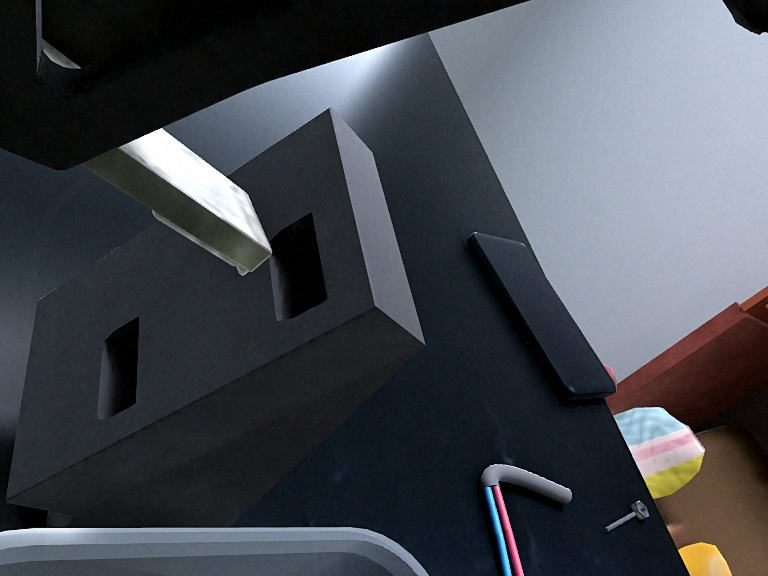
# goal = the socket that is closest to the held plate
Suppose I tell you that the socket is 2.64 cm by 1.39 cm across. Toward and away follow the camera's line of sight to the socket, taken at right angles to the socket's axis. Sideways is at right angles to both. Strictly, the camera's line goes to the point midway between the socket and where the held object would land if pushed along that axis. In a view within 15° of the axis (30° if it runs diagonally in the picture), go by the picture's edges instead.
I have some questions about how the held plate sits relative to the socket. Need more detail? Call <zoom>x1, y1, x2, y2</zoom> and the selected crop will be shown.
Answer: <zoom>60, 0, 480, 420</zoom>
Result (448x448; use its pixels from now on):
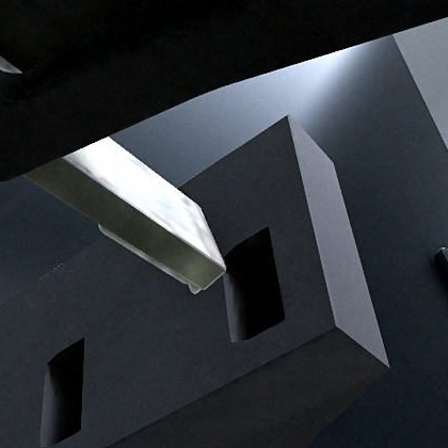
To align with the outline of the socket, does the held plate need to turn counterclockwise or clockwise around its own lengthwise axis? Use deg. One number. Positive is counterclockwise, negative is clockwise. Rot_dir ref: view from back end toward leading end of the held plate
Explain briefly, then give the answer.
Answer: Across its leading end, its midline runs from [183, 263] to [213, 236]
Matched to the socket, that would run from [182, 260] to [214, 240]
So it's rolled about 13° counterclockwise
So: -13
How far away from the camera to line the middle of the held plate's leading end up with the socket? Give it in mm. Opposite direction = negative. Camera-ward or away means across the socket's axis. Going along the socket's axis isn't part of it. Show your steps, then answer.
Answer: Leading end at [198, 250], socket at [250, 284]
Gap along the axis ≈ 20.7 mm
Pushed straight in, it lands at [265, 299]
Its miss has a component of 20.2 px towards the camera
Scale that way ≈ 3.13 px/mm
Offset = 20.2 / 3.13 = 6.5 mm
So: 6.5
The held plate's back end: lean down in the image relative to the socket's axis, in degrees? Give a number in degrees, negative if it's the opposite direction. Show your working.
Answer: Leading end at [198, 250]
20 mm back along its center line: [114, 192]
If it were straight, that would be at [116, 190]
The difference has a component of 3.0 px down in the image
At about 6.08 px/mm, that's 3.0 / 6.08 = 0.5 mm
Its back end leans asin(0.5 / 20) = 1° that way, so its leading end points up in the image
So: 1
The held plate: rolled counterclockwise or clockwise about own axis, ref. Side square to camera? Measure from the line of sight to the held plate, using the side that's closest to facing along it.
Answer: Clockwise
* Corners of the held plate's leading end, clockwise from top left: [171, 231], [199, 205], [228, 271], [196, 299]
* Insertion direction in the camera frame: [0.51, 0.43, 0.74]
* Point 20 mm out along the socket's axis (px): [187, 237]
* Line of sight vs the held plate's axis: 55 degrees
